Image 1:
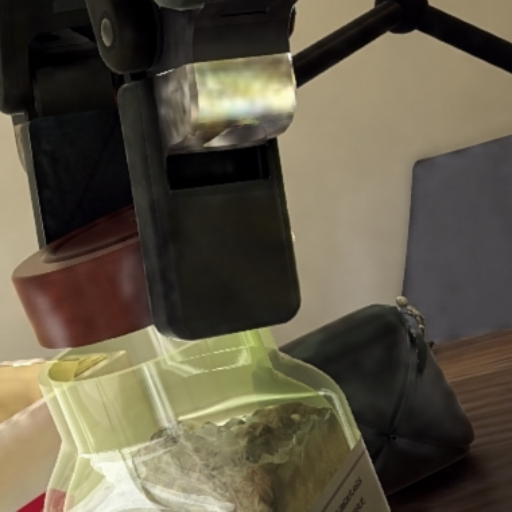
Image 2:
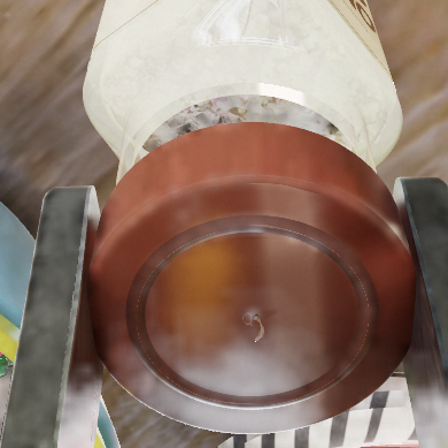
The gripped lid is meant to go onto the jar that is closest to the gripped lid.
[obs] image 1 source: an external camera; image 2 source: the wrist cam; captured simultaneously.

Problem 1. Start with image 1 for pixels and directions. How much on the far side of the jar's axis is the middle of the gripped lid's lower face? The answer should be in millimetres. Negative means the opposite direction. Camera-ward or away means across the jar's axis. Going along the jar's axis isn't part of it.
2.4

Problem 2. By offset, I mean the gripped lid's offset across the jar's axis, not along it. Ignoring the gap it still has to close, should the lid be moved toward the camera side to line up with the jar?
Yes

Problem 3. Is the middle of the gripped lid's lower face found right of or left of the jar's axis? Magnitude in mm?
Right, 5.9 mm

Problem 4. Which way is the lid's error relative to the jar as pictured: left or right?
Right

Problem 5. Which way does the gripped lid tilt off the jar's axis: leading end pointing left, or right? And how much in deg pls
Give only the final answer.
Right, 1°

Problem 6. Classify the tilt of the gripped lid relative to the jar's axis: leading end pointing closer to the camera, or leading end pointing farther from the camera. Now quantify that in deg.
0°
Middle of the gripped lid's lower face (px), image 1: [165, 288]
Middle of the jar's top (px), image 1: [145, 334]
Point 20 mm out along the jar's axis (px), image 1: [99, 222]
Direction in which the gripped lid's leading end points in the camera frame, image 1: [0.39, 0.91, 0.12]
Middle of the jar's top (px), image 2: [246, 194]
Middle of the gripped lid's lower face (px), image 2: [249, 253]
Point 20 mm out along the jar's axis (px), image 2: [250, 295]
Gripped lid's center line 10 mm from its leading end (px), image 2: [251, 304]
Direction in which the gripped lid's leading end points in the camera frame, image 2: [0.01, -0.43, 0.90]
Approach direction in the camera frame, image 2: [0.01, -0.45, 0.90]
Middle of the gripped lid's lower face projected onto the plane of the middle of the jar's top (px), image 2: [248, 228]
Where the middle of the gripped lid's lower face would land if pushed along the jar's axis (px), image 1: [177, 318]
